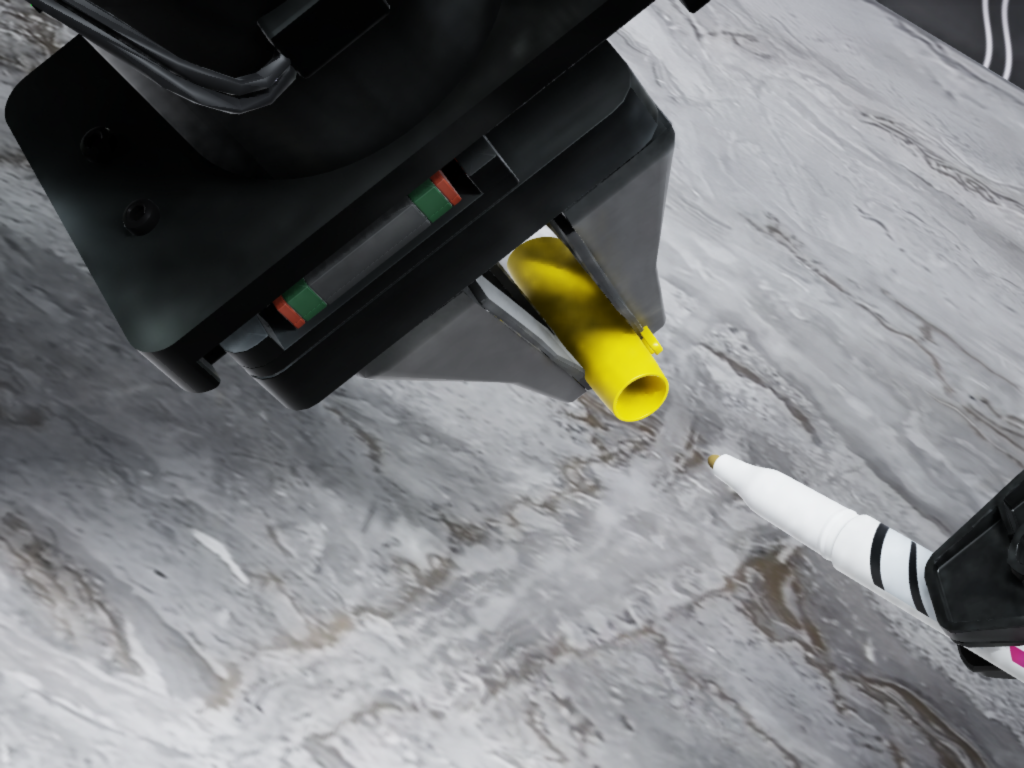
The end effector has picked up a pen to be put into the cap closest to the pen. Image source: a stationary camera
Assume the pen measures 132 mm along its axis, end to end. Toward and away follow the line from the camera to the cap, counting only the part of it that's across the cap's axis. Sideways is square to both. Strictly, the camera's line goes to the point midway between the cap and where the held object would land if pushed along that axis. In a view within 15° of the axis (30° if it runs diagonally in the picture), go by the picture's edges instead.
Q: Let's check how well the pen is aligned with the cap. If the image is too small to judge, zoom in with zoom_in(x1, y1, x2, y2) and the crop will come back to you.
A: zoom_in(590, 320, 900, 630)
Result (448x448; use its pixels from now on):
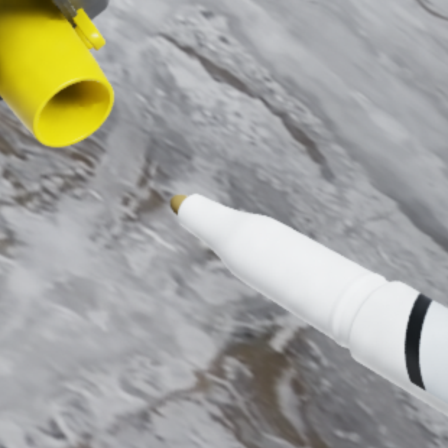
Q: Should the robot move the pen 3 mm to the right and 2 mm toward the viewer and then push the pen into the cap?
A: Not yet. That move goes the wrong way. Tilt the pen's tail end 18° to the left, pivoting on its leading end. Move the pen 3 mm to the left and 2 mm toward the viewer. Then push it straight in.
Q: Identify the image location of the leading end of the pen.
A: [172, 199]
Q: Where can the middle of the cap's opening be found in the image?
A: [73, 112]
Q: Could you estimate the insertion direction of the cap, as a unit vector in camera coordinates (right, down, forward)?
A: [-0.43, -0.63, 0.65]
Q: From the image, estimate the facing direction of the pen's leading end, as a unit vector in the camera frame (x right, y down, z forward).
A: [-0.65, -0.40, 0.64]
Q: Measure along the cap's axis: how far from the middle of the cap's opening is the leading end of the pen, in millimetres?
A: 18 mm
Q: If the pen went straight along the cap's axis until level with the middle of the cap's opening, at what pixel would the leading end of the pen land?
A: [100, 103]
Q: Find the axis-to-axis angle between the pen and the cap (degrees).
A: 18
